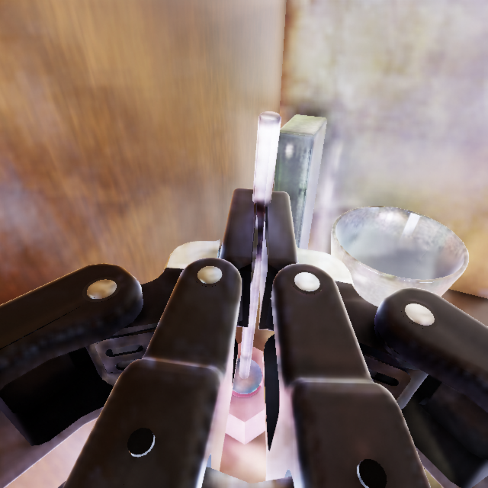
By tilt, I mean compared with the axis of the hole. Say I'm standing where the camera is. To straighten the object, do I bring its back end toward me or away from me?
Away

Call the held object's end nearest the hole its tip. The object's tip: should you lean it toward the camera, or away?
toward

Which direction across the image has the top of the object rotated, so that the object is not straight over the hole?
Right

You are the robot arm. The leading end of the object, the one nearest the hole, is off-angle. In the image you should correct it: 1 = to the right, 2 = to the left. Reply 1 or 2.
1
